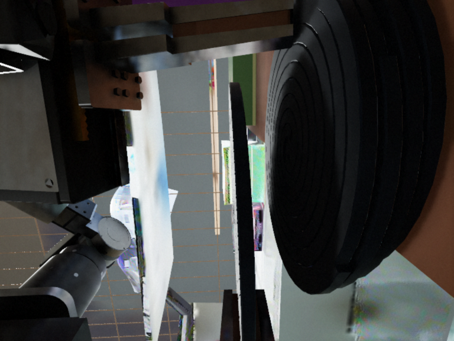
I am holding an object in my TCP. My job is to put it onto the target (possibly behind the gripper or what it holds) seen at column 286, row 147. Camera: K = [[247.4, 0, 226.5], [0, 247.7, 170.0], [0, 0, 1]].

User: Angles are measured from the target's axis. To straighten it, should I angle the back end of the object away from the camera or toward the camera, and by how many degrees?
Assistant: Toward the camera, 2 degrees
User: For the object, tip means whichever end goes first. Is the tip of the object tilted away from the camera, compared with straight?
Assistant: No
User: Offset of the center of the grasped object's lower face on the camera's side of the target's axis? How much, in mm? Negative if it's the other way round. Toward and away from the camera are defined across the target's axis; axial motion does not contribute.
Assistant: -10
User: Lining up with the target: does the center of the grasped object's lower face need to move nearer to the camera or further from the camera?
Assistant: nearer
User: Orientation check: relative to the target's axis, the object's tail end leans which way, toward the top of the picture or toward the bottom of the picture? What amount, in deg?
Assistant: 1 deg down
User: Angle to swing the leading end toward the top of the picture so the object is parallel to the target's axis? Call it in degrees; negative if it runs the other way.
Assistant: -1
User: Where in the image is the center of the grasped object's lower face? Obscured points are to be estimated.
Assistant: (242, 211)
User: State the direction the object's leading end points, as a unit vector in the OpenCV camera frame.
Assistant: [1.00, -0.04, -0.01]
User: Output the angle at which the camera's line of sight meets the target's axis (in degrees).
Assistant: 75
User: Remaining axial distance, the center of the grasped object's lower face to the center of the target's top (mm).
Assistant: 20 mm
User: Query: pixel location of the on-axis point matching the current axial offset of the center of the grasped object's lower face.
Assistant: (241, 149)
